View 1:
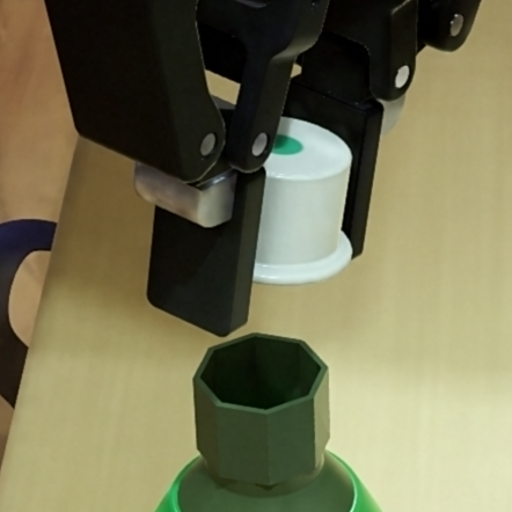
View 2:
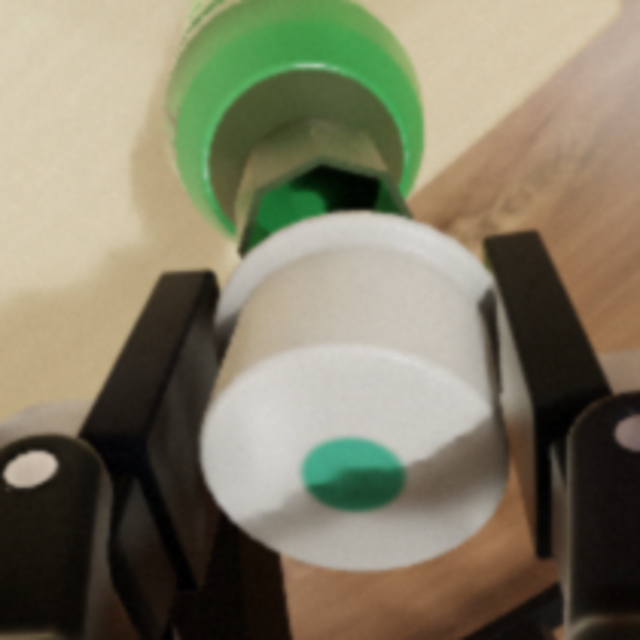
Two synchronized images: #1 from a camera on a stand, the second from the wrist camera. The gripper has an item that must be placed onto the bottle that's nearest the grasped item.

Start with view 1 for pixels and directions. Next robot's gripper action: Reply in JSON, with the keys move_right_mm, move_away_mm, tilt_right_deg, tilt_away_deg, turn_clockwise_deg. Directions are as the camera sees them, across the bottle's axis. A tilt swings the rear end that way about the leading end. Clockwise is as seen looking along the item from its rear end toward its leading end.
{"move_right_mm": -1.9, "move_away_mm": 1.5, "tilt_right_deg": -9, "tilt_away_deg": -8, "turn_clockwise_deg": 0}
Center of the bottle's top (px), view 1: x=260, y=372
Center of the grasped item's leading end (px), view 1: x=264, y=247
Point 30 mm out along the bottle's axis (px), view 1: x=256, y=258
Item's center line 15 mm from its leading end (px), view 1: x=273, y=181
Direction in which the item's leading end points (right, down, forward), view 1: [-0.13, 0.85, 0.51]
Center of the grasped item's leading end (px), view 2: x=363, y=345
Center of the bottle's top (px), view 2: x=329, y=241
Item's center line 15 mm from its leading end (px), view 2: x=356, y=422
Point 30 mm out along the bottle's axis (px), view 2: x=360, y=344
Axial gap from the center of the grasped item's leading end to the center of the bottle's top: 34 mm
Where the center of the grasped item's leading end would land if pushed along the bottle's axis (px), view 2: x=327, y=227
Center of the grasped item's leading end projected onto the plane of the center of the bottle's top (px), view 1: x=269, y=376
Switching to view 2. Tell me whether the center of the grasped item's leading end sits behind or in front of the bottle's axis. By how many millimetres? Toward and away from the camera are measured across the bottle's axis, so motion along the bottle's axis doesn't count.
2 mm in front
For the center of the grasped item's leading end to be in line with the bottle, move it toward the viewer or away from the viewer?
Away
